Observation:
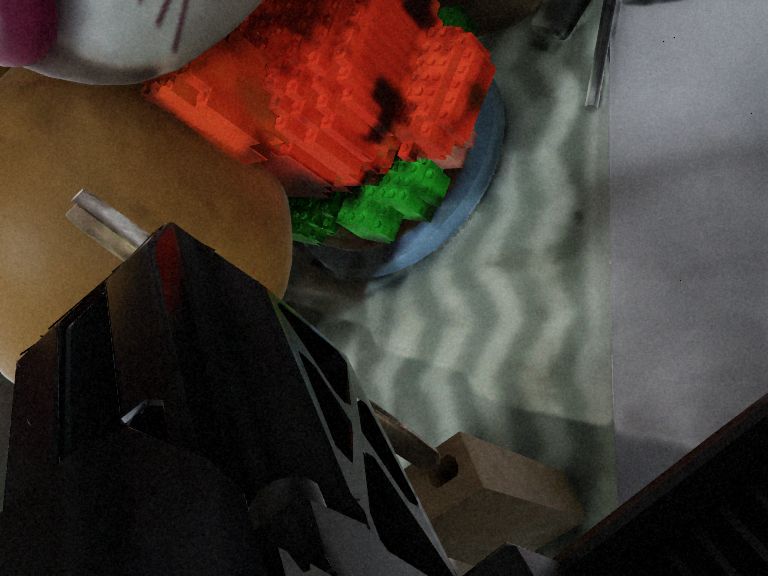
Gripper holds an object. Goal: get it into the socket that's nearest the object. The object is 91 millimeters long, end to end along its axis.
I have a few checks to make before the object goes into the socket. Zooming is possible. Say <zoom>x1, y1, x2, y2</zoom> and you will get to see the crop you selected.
<zoom>380, 400, 500, 520</zoom>
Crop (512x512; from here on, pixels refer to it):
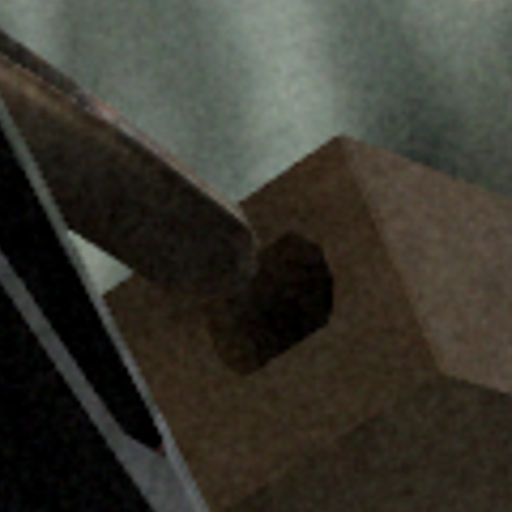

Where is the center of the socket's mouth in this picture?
(269, 303)

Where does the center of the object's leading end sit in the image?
(237, 276)

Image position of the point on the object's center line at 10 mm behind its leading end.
(117, 188)

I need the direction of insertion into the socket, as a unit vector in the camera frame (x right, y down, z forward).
[0.60, 0.35, 0.72]

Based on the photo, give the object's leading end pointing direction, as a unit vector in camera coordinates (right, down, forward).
[0.63, 0.56, 0.54]

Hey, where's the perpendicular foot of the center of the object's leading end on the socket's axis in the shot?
(264, 301)

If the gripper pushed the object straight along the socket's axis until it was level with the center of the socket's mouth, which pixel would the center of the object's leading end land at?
(242, 277)

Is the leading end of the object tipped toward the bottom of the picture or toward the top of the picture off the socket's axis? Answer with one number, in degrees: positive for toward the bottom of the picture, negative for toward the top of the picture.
13.3

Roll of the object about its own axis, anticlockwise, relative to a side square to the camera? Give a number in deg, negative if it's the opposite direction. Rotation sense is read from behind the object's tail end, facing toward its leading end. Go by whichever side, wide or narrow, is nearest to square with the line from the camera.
-31.2

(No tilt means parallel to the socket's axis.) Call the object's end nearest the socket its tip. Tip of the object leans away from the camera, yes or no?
No

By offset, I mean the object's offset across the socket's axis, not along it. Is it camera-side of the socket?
No.

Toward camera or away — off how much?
2.0 mm away from the camera.
